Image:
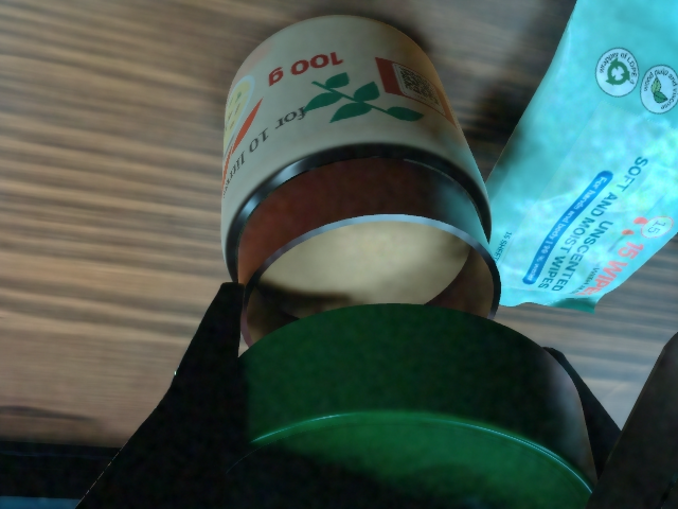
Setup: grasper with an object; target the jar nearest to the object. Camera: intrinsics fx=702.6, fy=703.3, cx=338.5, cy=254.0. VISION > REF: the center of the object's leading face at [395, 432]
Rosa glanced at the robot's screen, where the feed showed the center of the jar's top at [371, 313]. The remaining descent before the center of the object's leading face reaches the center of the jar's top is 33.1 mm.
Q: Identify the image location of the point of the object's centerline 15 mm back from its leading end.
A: [395, 506]
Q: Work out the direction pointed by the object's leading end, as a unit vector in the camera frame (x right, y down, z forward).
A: [0.06, -0.65, 0.76]
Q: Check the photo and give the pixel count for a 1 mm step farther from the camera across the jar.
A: 2.9
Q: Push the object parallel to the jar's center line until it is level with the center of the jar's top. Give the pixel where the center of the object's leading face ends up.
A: [370, 299]
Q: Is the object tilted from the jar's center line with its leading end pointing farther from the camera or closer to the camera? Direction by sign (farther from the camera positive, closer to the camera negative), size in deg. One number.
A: 6
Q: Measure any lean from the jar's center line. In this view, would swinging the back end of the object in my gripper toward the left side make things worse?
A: Yes
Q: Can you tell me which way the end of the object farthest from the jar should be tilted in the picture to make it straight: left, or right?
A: Right
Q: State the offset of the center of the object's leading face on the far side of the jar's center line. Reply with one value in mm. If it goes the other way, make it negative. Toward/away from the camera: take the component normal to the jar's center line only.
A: -5
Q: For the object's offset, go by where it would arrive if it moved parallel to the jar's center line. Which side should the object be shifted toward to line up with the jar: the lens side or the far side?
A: the far side
